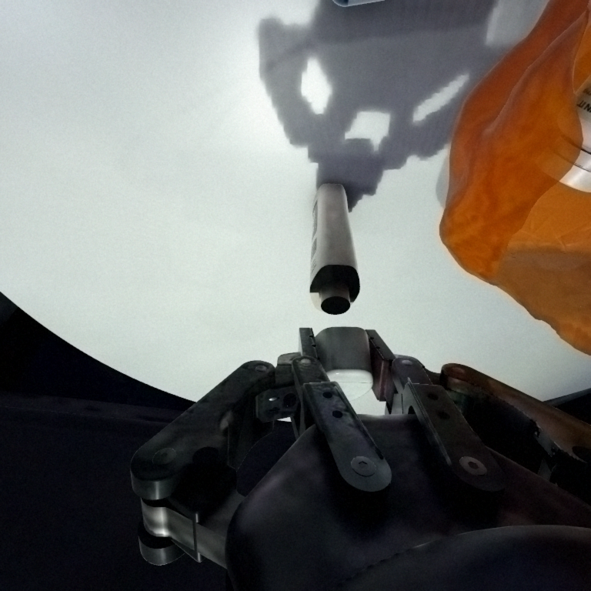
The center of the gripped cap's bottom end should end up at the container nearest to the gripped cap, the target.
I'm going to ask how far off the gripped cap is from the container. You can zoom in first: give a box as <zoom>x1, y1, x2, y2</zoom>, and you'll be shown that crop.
<zoom>290, 260, 440, 410</zoom>
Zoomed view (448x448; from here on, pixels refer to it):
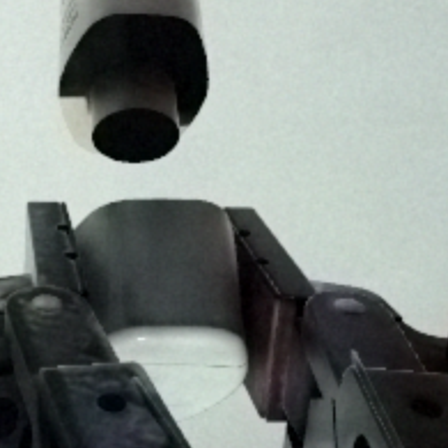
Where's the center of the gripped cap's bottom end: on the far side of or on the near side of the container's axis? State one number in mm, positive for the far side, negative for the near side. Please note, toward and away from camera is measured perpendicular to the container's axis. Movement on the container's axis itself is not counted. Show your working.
Leading end at x=143, y=259, container at x=135, y=137
Gap along the axis ≈ 30.6 mm
Pushed straight on, it lands at x=134, y=129
Its miss has a component of 8.0 px to the near side
Scale that way ≈ 3.06 px/mm
Offset = 8.0 / 3.06 = 2.6 mm
=> -2.6
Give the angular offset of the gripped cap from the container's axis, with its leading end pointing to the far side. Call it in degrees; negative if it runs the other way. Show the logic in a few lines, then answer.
Leading end at x=143, y=259
20 mm back along its center line: x=154, y=368
If it were straight, that would be at x=150, y=364
The difference has a component of 5.2 px to the far side
At about 2.56 px/mm, that's 5.2 / 2.56 = 2.0 mm
Its back end leans asin(2.0 / 20) = 6° that way, so its leading end points to the near side
=> -6
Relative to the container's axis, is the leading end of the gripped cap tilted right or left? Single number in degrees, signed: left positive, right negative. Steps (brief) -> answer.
Leading end at x=143, y=259
20 mm back along its center line: x=154, y=368
If it were straight, that would be at x=150, y=364
The difference has a component of 4.3 px right
At about 6.02 px/mm, that's 4.3 / 6.02 = 0.7 mm
Its back end leans asin(0.7 / 20) = 2° that way, so its leading end points left
=> 2
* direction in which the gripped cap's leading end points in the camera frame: [-0.01, -0.82, 0.58]
